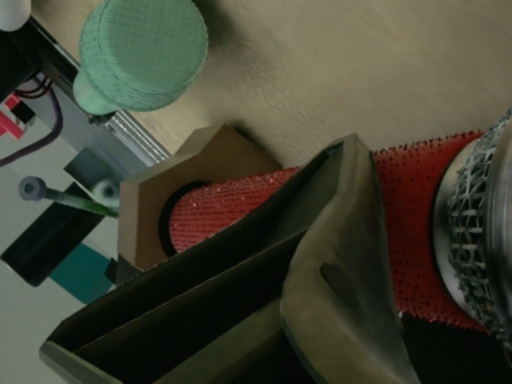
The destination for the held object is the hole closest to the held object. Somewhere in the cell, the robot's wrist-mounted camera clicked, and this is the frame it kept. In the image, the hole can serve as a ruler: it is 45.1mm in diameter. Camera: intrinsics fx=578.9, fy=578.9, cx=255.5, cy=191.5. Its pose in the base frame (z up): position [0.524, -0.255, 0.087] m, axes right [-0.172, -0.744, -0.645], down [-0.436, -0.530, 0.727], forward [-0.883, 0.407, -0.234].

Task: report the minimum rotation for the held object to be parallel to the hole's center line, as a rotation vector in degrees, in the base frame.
[-3, -3, -3]
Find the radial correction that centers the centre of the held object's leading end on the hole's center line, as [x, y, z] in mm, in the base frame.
[0.2, 0.2, 0.7]
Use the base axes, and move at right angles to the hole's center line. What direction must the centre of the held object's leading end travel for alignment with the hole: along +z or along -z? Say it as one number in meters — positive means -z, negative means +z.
-0.0007
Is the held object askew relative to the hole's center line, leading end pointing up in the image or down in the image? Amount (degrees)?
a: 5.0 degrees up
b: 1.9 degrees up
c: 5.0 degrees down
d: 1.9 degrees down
c
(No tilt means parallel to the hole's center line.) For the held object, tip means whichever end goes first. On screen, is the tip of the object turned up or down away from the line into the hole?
down
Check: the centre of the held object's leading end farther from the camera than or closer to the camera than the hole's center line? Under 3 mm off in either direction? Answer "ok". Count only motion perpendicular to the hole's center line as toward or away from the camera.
ok
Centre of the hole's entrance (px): x=204, y=227
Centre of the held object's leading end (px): x=207, y=226
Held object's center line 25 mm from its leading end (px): x=225, y=227
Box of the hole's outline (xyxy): [158, 180, 248, 273]
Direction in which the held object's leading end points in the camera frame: [-0.38, 0.05, 0.92]
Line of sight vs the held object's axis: 17.6 degrees
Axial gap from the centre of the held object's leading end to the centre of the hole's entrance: 0.0023 m
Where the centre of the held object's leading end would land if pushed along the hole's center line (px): x=206, y=226
